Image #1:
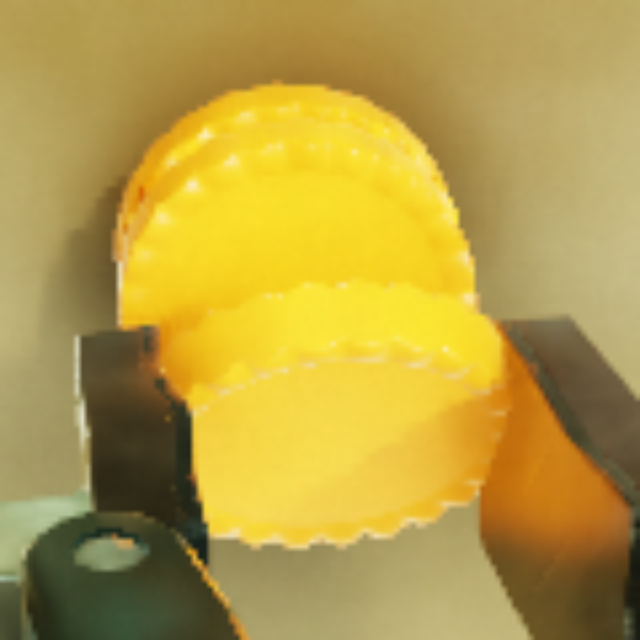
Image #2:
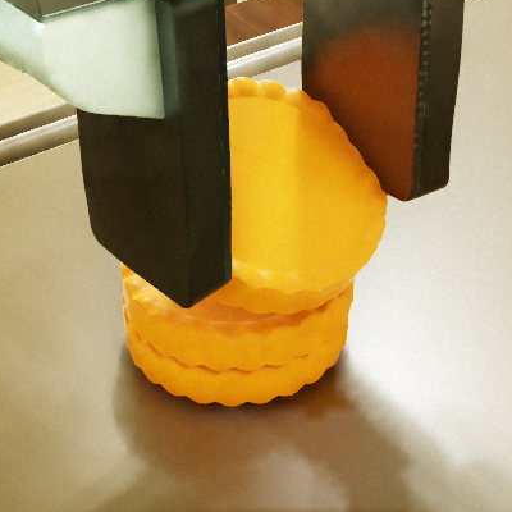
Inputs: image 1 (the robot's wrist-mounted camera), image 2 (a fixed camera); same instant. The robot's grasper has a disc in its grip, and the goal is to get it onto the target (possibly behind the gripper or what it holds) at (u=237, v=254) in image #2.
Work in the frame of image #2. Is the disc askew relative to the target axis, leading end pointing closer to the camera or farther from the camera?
Farther

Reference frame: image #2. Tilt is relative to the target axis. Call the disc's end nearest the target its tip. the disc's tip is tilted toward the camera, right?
no

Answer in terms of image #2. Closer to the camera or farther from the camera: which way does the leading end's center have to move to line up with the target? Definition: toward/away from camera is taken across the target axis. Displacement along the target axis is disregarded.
Farther

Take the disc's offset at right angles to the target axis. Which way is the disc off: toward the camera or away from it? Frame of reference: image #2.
Toward the camera, 2 mm.

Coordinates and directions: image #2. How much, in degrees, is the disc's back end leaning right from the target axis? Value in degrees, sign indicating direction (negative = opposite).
+19
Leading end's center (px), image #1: (321, 388)
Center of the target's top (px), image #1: (297, 310)
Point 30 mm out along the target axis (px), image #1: (337, 477)
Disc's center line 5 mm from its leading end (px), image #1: (329, 438)
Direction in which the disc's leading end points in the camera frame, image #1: [-0.04, -0.79, 0.61]
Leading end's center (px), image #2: (255, 204)
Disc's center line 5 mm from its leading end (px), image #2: (267, 184)
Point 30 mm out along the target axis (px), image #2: (227, 60)
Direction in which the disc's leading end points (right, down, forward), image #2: [-0.32, 0.55, 0.77]
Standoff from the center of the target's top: 10 mm
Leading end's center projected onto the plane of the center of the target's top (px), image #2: (257, 261)
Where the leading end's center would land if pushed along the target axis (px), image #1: (309, 340)

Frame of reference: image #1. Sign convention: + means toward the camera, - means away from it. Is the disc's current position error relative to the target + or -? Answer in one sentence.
The error is -.
